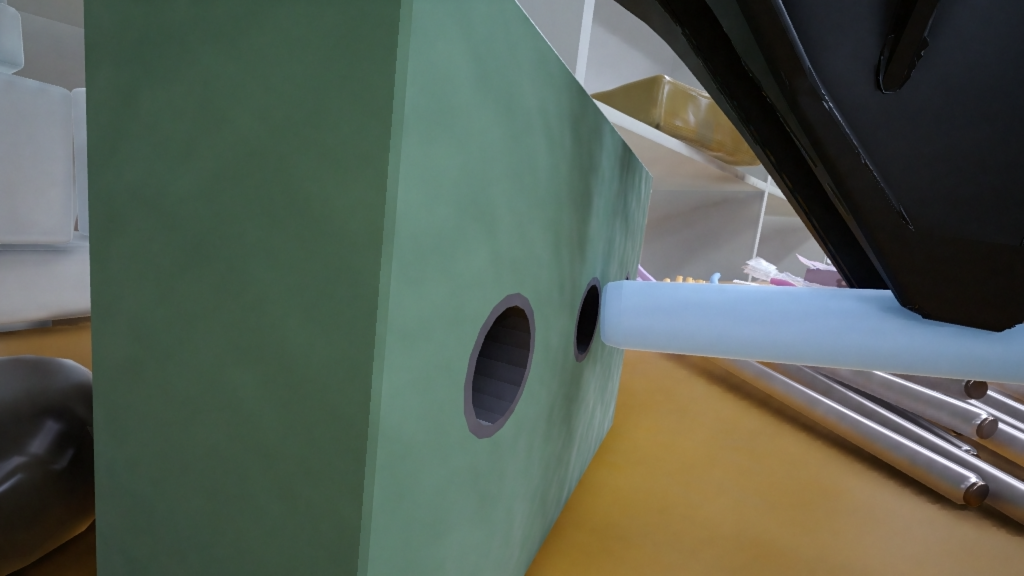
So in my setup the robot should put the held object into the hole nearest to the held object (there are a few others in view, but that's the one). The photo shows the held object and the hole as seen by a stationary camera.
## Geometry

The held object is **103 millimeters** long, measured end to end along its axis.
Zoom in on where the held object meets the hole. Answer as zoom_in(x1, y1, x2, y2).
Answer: zoom_in(470, 160, 840, 530)
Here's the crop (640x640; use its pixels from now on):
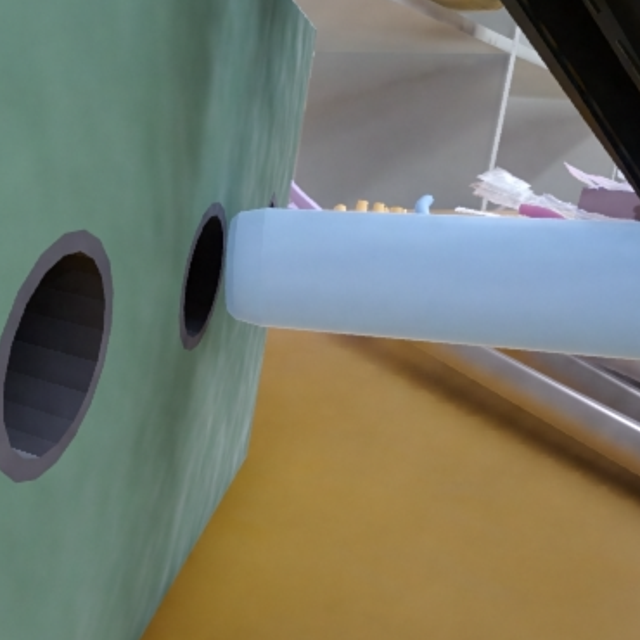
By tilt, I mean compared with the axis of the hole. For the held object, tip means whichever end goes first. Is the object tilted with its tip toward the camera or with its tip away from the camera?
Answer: It's tilted 7° with its tip toward the camera.
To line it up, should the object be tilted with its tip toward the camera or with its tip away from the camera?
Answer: Tilt it 7° with its tip away from the camera.
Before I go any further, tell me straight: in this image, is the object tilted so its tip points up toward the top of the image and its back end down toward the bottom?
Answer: No
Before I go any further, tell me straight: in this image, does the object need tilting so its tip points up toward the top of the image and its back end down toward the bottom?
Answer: Yes
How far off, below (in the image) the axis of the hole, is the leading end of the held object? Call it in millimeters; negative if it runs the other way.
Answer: -2
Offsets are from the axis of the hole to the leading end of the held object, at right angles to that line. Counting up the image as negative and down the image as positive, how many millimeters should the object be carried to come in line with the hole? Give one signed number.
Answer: +2 mm
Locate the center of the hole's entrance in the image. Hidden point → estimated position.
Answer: (204, 276)
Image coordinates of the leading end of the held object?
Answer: (230, 264)
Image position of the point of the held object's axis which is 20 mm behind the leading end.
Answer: (429, 277)
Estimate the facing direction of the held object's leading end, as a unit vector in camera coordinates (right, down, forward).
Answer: [-0.95, -0.05, 0.30]
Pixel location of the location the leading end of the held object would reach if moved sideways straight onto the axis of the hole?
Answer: (225, 280)
